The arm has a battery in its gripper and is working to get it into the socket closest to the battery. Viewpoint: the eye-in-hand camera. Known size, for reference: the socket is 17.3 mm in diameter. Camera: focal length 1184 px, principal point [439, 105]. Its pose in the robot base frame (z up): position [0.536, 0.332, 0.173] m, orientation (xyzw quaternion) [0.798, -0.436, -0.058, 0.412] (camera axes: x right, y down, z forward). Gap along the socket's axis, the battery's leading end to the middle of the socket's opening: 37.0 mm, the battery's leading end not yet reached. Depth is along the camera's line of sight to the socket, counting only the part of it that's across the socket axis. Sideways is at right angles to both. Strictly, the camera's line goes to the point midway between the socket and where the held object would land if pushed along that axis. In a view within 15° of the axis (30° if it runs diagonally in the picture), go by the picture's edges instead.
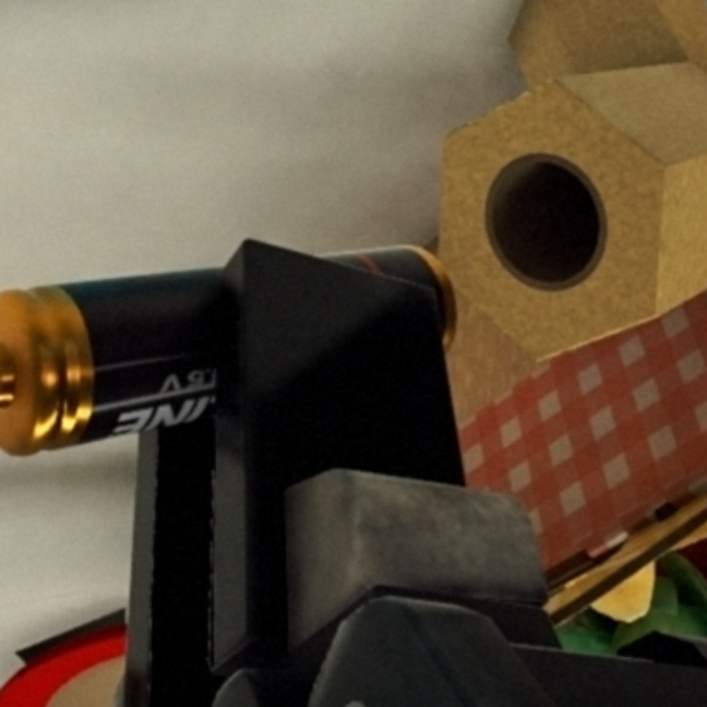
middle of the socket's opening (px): [544, 222]
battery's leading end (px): [418, 307]
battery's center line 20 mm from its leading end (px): [275, 330]
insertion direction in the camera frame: [0.54, -0.07, 0.84]
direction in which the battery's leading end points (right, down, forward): [0.72, 0.00, 0.70]
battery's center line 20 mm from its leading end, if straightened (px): [307, 350]
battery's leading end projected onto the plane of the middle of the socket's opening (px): [564, 249]

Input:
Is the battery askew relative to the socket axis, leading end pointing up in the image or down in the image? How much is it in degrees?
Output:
8 degrees down

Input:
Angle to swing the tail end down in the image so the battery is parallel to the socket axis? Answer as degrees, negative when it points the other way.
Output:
8

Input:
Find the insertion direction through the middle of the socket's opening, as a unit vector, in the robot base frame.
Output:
[0.00, -0.89, -0.46]

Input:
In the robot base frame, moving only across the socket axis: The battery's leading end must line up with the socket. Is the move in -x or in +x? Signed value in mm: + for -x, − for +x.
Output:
-0.1

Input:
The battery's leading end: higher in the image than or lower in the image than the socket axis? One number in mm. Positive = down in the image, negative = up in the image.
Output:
4.6

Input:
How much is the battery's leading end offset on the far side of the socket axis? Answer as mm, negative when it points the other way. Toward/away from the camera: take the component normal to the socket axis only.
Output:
-1.5

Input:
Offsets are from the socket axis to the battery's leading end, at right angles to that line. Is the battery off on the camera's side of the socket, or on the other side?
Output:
the camera's side

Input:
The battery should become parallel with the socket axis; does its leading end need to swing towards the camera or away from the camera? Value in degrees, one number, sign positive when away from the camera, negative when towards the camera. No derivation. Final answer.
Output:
11

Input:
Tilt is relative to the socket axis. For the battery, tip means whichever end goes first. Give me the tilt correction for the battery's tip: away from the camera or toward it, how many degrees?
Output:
Away from the camera, 11°

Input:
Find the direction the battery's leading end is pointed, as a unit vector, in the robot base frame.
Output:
[0.12, -0.96, -0.26]
